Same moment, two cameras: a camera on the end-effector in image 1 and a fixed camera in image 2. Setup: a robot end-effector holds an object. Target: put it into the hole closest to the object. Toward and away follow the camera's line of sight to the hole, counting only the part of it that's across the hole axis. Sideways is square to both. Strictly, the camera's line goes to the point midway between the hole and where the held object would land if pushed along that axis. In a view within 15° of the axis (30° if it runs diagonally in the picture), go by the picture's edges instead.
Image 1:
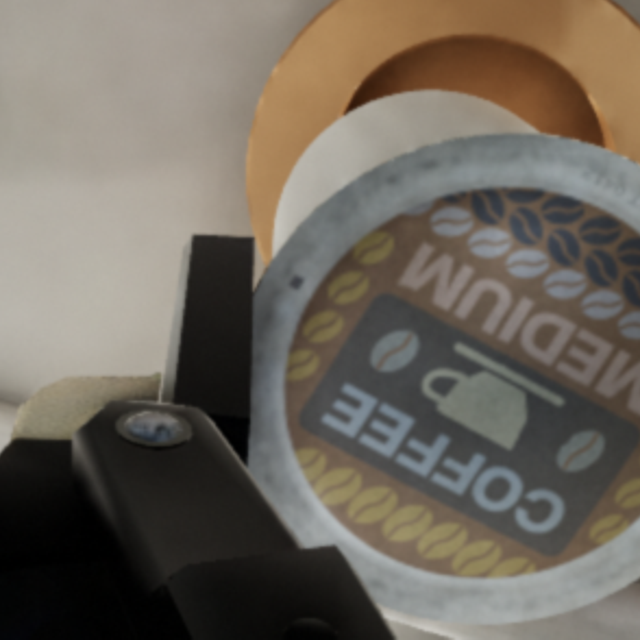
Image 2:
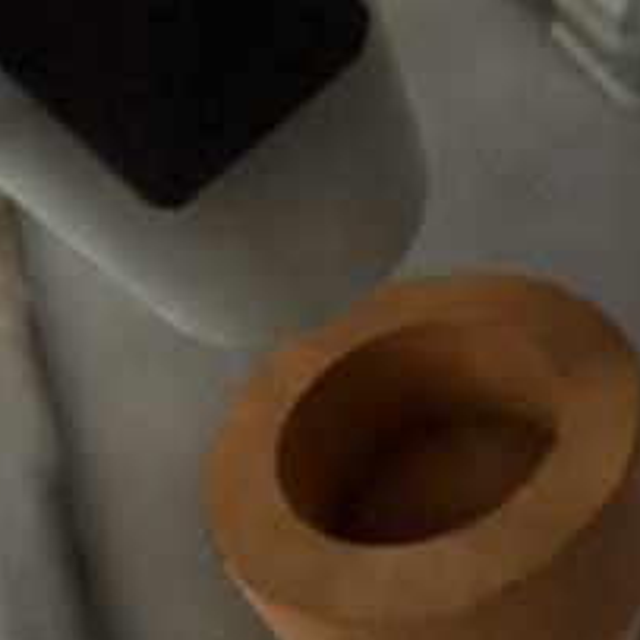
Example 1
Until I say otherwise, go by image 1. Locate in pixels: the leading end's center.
(423, 234)
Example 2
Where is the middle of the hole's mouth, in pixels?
(469, 180)
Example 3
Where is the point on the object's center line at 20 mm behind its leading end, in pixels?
(452, 294)
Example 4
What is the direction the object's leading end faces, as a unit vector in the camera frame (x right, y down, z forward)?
[-0.02, -0.26, 0.97]
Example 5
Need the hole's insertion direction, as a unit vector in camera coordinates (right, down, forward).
[0.16, -0.08, 0.98]
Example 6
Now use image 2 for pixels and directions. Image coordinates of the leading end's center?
(285, 214)
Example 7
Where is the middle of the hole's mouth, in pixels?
(415, 423)
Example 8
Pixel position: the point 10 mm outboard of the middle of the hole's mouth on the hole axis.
(393, 373)
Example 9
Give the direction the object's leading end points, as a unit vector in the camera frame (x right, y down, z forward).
[0.26, 0.42, 0.87]
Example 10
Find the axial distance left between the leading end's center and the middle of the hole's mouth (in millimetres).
35
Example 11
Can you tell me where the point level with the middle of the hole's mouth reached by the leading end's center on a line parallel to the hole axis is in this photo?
(380, 414)
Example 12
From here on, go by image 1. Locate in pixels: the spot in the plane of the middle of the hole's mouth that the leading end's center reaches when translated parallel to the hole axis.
(429, 196)
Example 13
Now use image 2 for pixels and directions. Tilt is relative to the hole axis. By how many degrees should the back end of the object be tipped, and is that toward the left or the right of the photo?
7°, toward the right.
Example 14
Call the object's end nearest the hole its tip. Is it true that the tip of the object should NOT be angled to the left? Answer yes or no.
no
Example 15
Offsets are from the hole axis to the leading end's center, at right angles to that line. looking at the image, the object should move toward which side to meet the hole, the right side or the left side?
the right side
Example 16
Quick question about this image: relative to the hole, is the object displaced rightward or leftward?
It's displaced leftward.
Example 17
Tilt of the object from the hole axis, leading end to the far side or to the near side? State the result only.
far side
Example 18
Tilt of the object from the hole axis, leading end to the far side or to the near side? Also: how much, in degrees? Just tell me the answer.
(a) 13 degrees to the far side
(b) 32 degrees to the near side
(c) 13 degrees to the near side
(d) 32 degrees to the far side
a
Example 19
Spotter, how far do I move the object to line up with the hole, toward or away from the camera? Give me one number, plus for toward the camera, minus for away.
+5 mm
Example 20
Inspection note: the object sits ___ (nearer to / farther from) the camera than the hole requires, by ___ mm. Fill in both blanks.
Farther from, 5 mm
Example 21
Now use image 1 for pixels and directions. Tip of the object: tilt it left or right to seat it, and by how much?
Right by 10°
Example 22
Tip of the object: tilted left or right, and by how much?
Left by 10°
